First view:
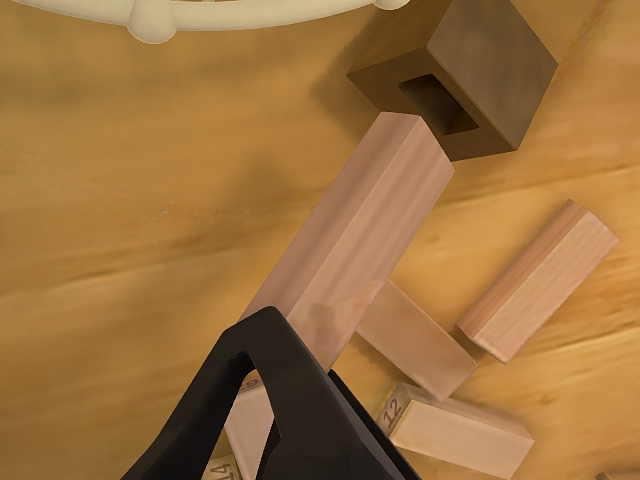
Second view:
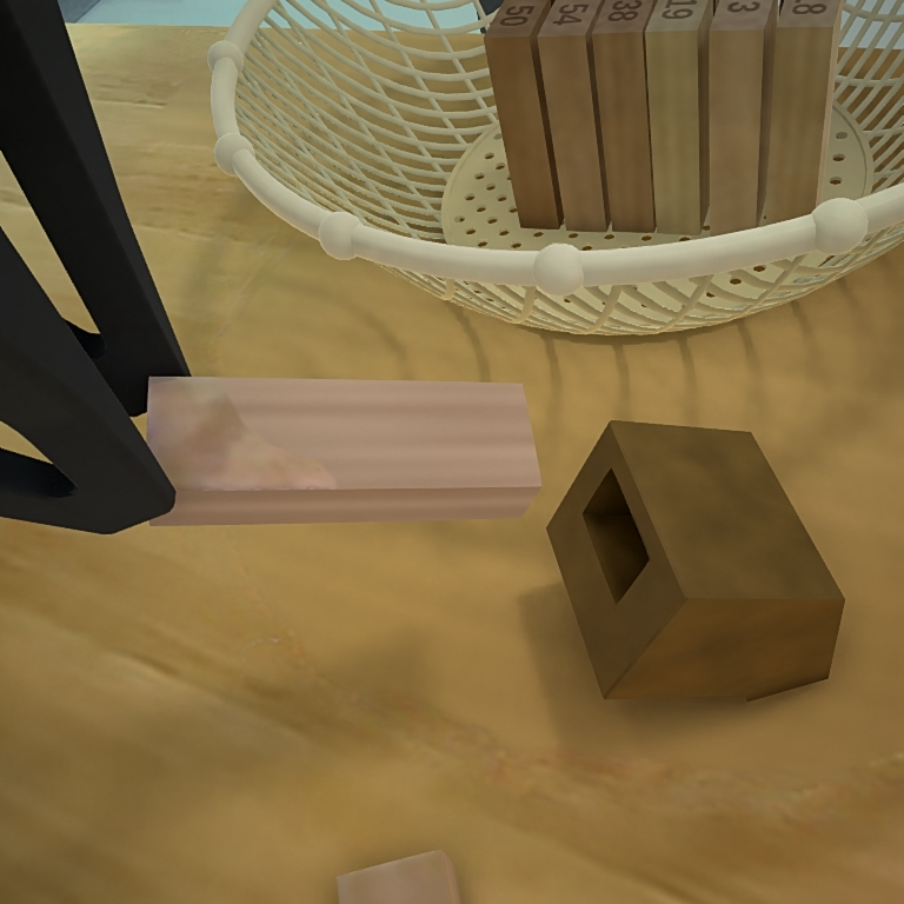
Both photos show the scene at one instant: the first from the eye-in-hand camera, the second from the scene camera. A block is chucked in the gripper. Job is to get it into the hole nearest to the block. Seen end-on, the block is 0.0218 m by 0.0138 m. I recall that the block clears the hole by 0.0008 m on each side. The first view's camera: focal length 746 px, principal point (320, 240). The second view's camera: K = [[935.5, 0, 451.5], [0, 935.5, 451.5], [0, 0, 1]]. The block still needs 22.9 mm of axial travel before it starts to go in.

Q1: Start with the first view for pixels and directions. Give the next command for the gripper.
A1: Tilt the block's back end 4° right and 5° to the near side, pivoting on its leading end. Roll it 14° counterclockwise, as seen from its back end. Shift the block 15.9 mm to the far side. Then push it straight in.
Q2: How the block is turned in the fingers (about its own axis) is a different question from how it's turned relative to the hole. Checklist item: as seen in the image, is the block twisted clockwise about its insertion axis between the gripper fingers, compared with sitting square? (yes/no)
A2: Yes
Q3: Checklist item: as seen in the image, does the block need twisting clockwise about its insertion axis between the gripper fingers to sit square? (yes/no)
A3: No
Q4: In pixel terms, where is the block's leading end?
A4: (419, 140)
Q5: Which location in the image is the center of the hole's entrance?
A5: (437, 106)
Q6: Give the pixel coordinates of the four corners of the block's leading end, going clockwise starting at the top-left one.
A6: (381, 110), (421, 114), (456, 170), (417, 163)
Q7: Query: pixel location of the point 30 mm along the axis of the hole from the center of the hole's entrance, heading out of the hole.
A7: (393, 187)
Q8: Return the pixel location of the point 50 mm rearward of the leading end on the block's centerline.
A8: (315, 298)
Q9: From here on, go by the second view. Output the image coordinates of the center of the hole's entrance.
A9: (613, 535)
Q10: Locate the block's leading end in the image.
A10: (522, 451)
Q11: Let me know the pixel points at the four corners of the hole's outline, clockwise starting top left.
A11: (611, 465), (650, 559), (615, 606), (581, 513)
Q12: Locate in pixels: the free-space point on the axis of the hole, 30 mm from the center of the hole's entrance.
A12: (473, 530)
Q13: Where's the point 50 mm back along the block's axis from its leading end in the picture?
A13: (246, 451)
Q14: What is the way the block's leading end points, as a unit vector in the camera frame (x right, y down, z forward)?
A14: [0.96, 0.00, 0.27]
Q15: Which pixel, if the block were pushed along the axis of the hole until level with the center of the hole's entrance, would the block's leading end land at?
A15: (629, 458)
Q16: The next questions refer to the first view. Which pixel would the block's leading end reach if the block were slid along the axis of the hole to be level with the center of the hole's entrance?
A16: (454, 76)
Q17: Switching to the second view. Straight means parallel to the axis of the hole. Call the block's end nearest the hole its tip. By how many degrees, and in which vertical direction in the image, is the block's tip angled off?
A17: 4° up
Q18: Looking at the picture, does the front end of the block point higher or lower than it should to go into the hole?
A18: higher
